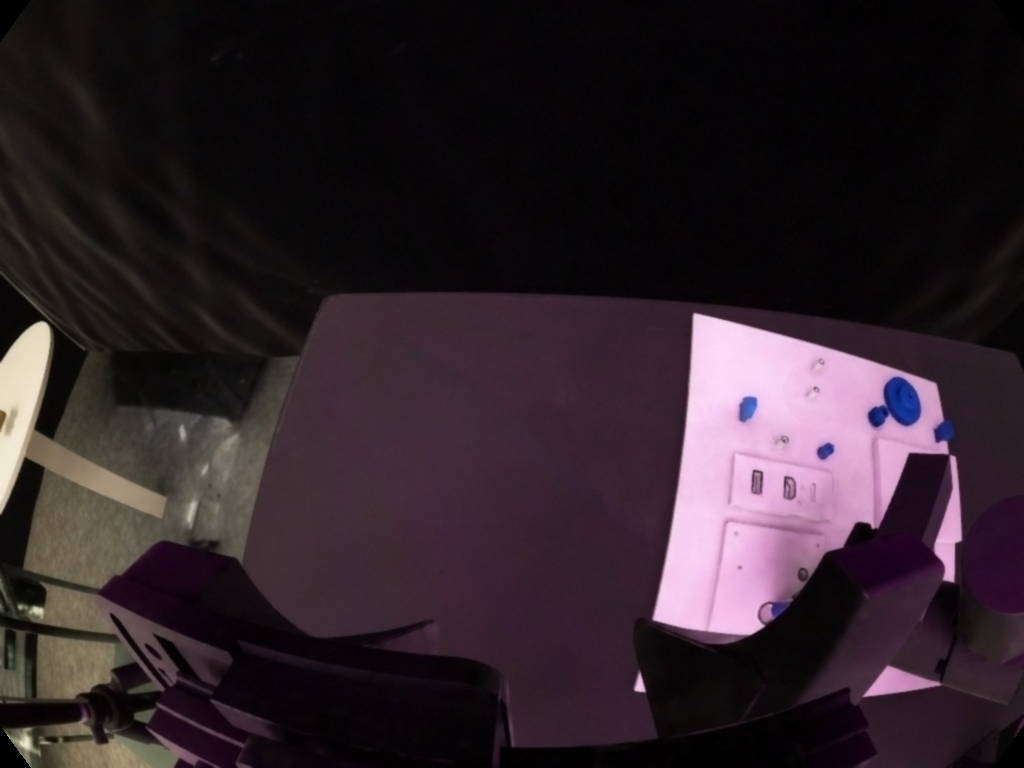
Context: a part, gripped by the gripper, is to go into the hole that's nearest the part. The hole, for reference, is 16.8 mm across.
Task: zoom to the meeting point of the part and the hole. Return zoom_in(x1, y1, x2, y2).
zoom_in(730, 560, 830, 660)
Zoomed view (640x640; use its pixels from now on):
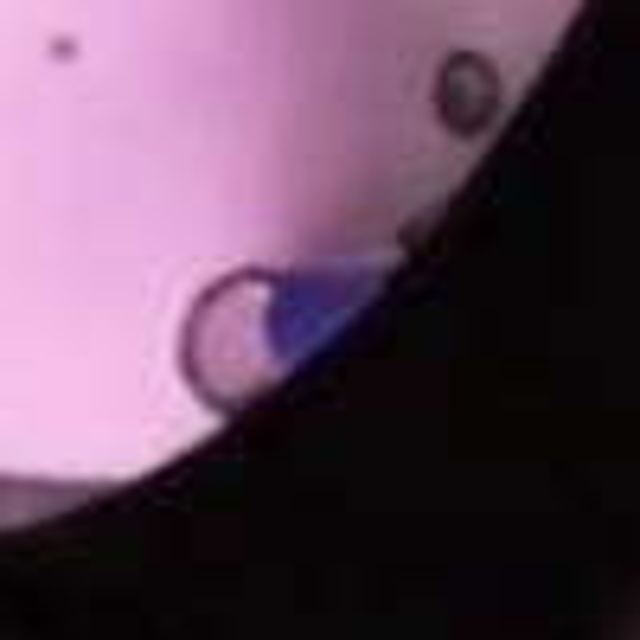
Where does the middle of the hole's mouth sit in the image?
(248, 342)
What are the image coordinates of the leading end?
(309, 315)
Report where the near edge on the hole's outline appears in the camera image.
(195, 343)
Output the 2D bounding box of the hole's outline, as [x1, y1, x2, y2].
[196, 283, 298, 403]
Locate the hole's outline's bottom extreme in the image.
(241, 403)
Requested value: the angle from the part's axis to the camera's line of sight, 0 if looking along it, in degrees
32 degrees
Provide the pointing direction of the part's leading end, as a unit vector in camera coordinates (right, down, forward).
[0.04, 0.45, 0.89]
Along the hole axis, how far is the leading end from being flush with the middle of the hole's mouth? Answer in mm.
3.5 mm
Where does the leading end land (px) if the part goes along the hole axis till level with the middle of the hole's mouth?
(296, 315)
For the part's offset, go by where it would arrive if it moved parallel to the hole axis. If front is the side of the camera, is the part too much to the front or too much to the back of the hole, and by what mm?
Too much to the back, 7.6 mm.
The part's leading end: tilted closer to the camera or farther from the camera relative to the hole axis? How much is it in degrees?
Can't tell exactly from this view: probably between 12 degrees closer and 16 degrees farther. I'd look again from closer, or from another side.
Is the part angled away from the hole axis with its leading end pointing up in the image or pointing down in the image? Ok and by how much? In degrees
Can't tell exactly from this view: probably between 17 degrees up and 11 degrees down. A closer look or another angle would help.
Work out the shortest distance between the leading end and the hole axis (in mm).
8.4 mm
